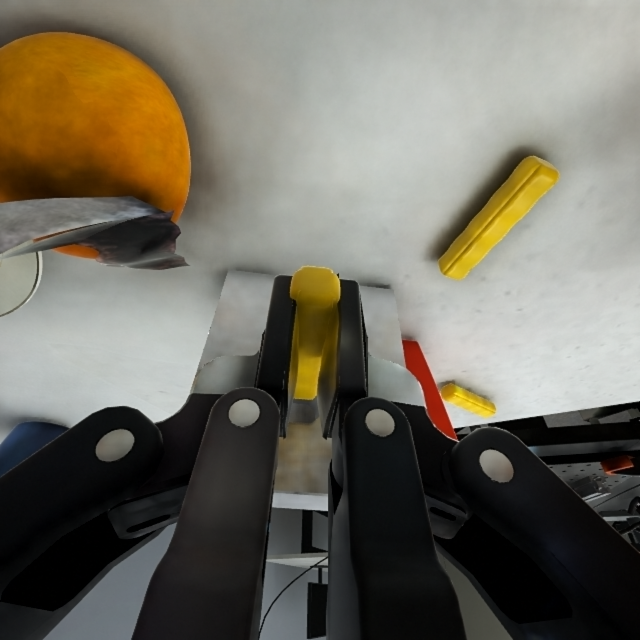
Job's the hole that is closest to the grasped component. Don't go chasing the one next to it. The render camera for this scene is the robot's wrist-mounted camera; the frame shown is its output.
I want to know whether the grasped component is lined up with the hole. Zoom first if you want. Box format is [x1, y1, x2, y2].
[190, 270, 360, 440]
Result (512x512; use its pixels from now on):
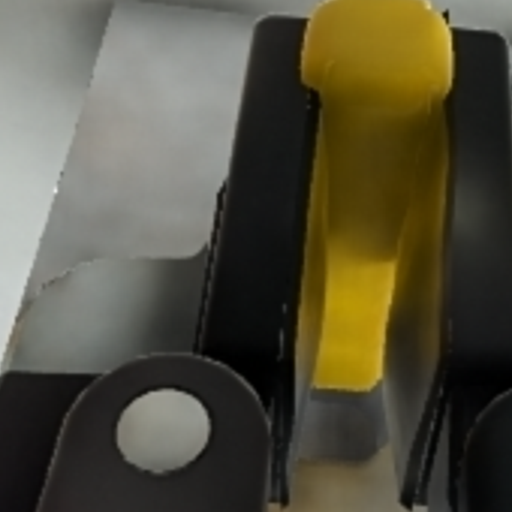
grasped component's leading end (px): (341, 346)
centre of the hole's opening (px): (333, 398)
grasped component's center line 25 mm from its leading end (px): (357, 227)
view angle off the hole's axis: 26°
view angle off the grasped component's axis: 29°
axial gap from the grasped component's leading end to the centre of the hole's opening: 2.8 mm
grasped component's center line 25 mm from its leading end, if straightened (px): (364, 226)
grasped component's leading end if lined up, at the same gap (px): (335, 388)
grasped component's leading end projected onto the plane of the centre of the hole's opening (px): (338, 357)

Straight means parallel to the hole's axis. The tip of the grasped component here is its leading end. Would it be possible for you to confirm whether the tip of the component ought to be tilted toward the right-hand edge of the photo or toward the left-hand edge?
It ought to be tilted toward the left-hand edge.

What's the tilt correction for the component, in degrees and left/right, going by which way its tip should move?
2° left

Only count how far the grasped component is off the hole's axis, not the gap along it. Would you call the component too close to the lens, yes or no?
No
